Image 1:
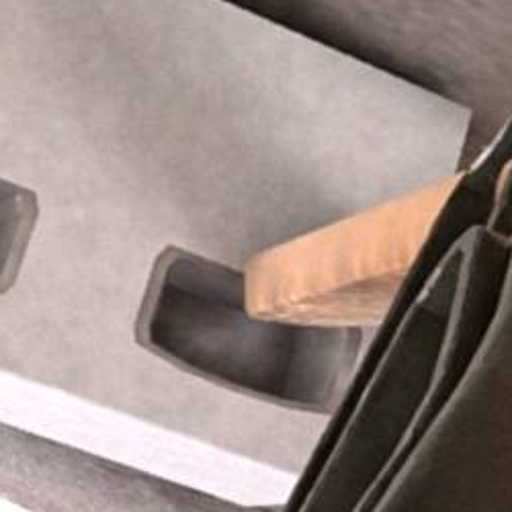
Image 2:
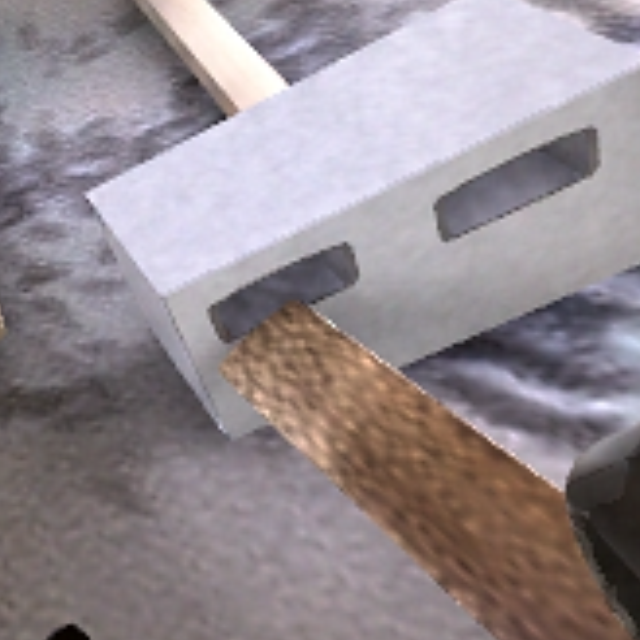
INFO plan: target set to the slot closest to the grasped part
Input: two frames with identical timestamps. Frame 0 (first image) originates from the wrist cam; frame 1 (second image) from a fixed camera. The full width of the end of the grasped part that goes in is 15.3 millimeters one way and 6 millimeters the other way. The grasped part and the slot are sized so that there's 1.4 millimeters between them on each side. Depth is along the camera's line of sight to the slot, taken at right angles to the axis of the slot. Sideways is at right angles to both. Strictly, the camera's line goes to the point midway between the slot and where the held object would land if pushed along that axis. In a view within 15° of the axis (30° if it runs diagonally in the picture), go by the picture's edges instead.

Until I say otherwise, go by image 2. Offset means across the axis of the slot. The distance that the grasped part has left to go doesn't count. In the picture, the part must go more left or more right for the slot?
More right

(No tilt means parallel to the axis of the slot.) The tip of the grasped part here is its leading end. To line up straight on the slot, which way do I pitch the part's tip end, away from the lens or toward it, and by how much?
Toward the lens, 2°

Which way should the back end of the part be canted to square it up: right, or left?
It should be canted left.

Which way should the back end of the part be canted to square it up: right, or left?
It should be canted left.

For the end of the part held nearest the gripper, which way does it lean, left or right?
right

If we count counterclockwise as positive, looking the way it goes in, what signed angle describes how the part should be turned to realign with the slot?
-18°

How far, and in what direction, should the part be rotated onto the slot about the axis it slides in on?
18 degrees clockwise

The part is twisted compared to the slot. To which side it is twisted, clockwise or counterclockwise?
Counterclockwise

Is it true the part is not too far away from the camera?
No
